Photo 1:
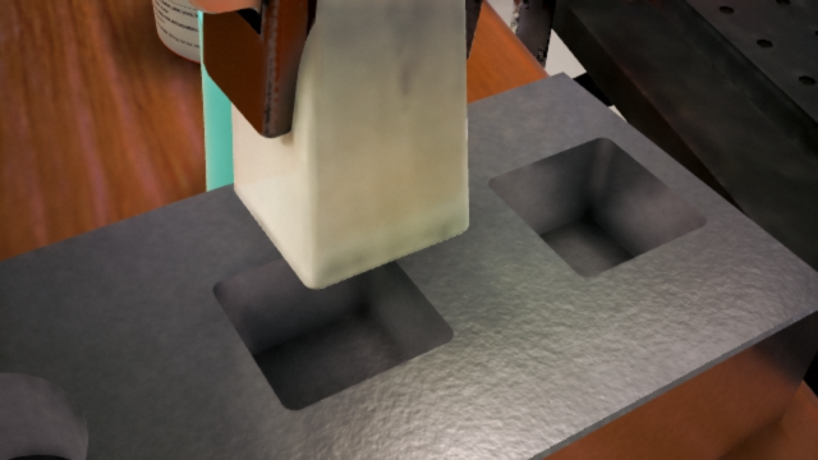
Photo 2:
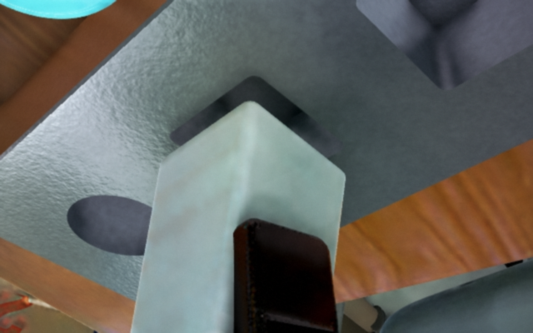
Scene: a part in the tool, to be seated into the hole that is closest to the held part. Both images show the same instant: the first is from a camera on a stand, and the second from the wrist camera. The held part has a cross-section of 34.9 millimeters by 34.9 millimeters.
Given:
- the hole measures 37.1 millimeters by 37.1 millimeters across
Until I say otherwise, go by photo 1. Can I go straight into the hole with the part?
Not yet. Move the part 4.0 mm left and 9.8 mm toward the camera. Then push it straight in.
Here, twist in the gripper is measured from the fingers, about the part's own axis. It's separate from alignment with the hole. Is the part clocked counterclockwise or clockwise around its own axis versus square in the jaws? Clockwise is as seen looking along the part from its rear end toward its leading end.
Clockwise
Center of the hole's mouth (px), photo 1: (331, 311)
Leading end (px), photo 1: (349, 210)
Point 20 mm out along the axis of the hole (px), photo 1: (329, 238)
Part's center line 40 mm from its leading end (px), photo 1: (345, 26)
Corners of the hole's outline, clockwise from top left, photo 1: (208, 285), (366, 225), (459, 337), (288, 415)
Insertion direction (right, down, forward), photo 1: [-0.04, 0.73, 0.68]
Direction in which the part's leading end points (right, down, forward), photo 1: [-0.02, 0.76, 0.65]
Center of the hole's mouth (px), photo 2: (256, 141)
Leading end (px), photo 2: (252, 167)
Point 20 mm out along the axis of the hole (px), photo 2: (249, 197)
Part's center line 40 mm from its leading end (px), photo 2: (231, 306)
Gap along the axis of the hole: 18.3 mm
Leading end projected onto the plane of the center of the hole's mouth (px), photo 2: (258, 116)
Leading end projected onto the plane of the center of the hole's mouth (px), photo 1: (350, 275)
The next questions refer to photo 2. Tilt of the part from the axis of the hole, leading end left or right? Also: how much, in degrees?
Right, 1 deg
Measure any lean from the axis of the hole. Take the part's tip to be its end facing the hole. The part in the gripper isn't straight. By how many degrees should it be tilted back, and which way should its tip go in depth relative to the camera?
2°, tip toward the camera
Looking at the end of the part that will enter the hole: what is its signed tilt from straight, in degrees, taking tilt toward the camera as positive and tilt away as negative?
-2°
